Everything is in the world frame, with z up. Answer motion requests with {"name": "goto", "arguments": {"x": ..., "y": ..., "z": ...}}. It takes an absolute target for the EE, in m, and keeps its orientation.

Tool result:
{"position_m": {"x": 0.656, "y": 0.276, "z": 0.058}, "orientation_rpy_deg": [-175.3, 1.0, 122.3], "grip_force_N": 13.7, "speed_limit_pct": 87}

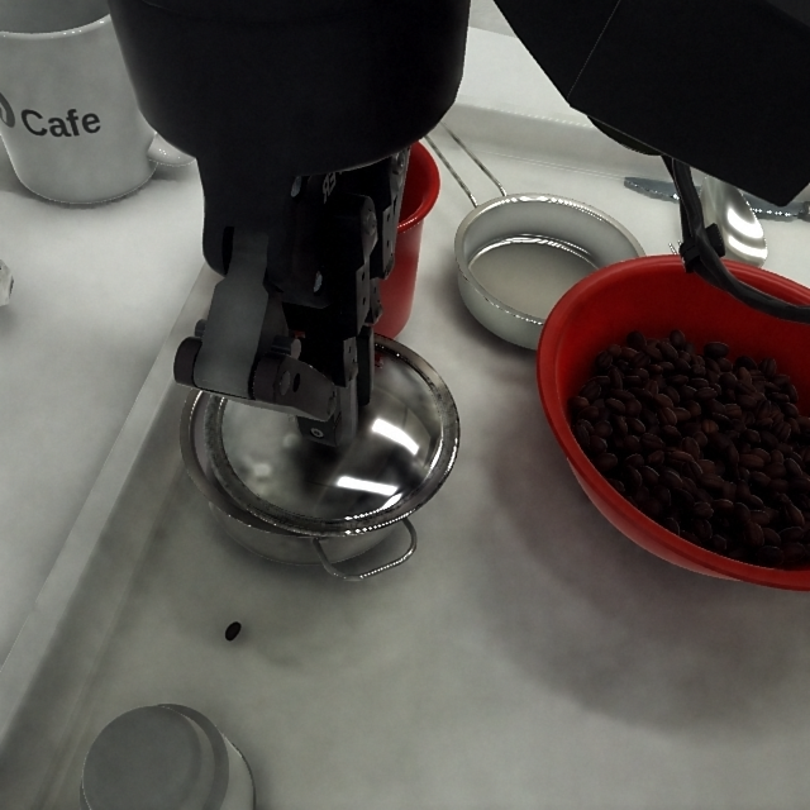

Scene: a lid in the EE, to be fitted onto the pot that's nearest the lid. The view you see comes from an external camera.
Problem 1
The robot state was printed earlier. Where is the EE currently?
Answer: {"x": 0.656, "y": 0.276, "z": 0.058}

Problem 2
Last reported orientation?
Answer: [-175.3, 1.0, 122.3]

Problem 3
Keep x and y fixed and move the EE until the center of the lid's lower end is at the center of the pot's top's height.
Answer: {"name": "goto", "arguments": {"x": 0.656, "y": 0.276, "z": 0.054}}
